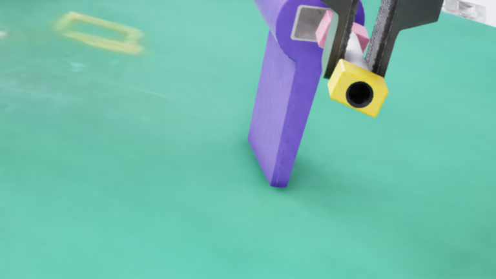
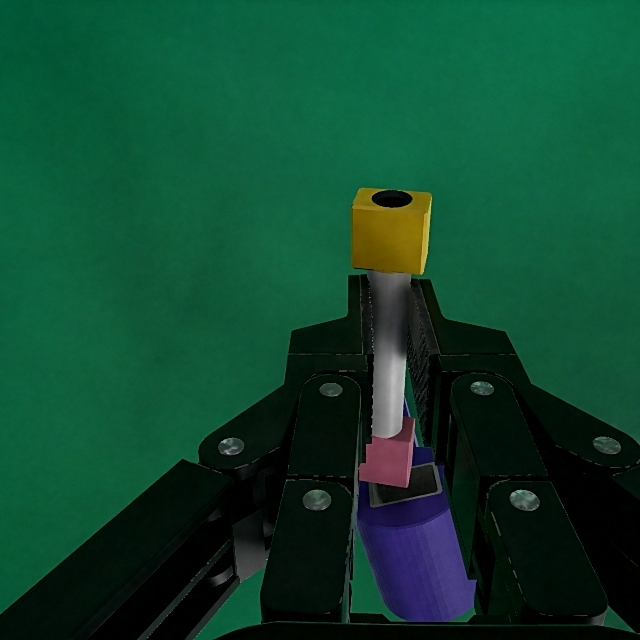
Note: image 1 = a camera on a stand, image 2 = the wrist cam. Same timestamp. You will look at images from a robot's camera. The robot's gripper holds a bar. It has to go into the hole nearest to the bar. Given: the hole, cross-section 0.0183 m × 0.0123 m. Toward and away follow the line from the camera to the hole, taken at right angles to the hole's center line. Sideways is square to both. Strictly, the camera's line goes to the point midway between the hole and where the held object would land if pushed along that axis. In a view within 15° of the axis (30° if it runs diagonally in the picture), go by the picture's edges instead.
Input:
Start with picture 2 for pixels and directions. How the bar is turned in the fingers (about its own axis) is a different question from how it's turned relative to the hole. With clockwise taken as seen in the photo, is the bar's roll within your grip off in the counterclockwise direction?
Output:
No
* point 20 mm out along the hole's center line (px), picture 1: (336, 48)
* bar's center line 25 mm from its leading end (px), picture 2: (384, 405)
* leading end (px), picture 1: (340, 30)
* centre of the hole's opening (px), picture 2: (404, 484)
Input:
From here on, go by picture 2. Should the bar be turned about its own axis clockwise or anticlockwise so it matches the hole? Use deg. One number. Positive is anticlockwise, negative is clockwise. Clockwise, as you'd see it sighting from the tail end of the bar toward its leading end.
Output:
13.7
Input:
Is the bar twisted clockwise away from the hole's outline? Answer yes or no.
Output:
Yes
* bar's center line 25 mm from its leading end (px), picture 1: (345, 47)
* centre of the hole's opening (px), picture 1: (320, 24)
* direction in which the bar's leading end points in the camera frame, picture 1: [-0.02, -0.30, 0.95]
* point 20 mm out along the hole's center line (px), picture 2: (387, 428)
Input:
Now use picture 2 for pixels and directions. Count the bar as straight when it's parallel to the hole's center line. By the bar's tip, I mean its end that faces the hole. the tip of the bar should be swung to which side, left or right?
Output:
right
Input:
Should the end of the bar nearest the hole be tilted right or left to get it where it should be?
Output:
right
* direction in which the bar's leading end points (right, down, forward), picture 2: [0.02, 0.82, 0.57]
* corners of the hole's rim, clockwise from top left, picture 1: (301, 7), (348, 12), (340, 42), (293, 37)
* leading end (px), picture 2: (381, 471)
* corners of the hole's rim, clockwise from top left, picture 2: (372, 477), (432, 463), (438, 491), (374, 505)
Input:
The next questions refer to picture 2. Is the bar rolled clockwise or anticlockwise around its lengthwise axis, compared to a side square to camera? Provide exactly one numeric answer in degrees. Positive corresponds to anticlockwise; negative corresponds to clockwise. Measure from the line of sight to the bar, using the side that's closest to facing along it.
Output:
-7.4
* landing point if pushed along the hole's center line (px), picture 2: (387, 492)
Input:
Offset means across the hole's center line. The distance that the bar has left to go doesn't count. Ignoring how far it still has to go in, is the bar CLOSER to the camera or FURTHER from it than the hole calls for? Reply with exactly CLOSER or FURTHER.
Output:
CLOSER
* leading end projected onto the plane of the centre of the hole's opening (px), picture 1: (334, 21)
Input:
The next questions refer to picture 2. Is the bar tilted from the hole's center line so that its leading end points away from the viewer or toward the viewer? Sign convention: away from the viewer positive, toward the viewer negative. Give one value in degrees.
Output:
10.6
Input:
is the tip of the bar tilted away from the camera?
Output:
yes
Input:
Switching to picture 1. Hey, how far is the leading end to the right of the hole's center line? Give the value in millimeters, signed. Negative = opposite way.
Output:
4.8
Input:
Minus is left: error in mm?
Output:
4.8 mm
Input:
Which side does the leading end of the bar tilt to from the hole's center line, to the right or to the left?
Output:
right
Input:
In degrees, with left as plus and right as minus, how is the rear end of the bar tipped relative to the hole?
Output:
+4.5°
